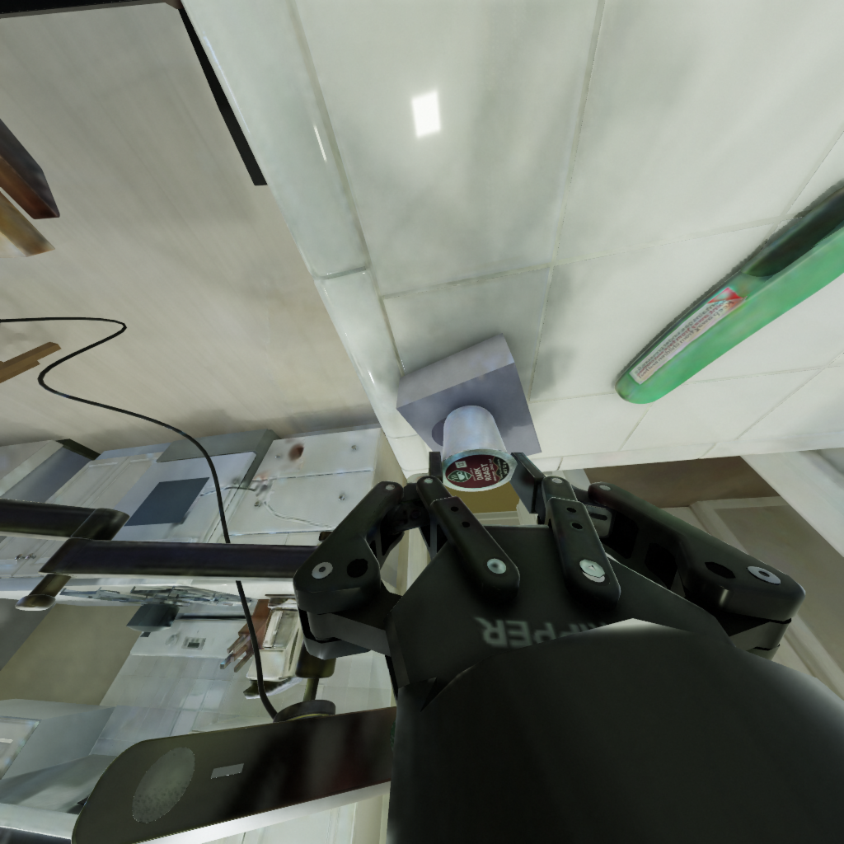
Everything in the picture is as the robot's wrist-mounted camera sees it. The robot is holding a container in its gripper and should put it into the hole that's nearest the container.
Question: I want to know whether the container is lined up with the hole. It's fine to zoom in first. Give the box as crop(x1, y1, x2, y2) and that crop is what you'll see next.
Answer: crop(400, 360, 530, 490)
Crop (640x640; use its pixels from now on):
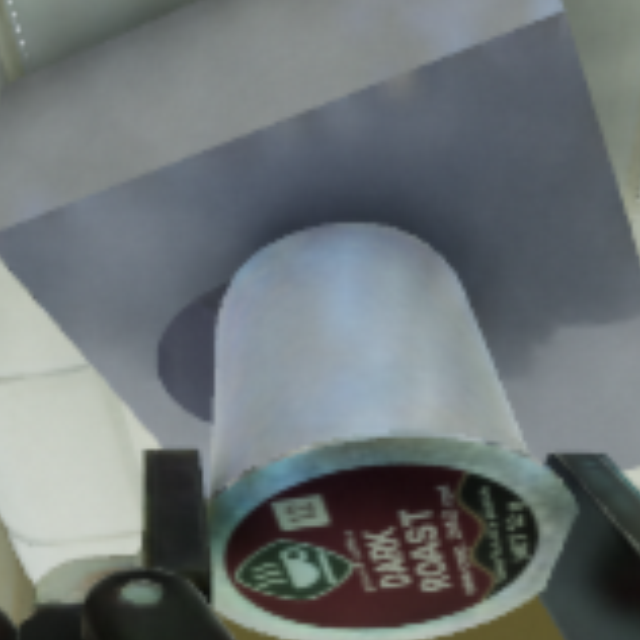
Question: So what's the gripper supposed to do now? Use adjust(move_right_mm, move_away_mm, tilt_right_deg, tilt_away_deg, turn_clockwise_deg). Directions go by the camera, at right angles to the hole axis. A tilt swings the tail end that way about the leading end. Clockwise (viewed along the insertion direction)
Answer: adjust(-9.2, 13.8, -1, 1, 0)
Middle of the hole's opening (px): [285, 359]
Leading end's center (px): [336, 299]
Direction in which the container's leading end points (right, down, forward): [0.01, -0.73, 0.69]
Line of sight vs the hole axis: 50.8 deg
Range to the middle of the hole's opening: 20.3 cm
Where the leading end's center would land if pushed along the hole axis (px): [335, 297]
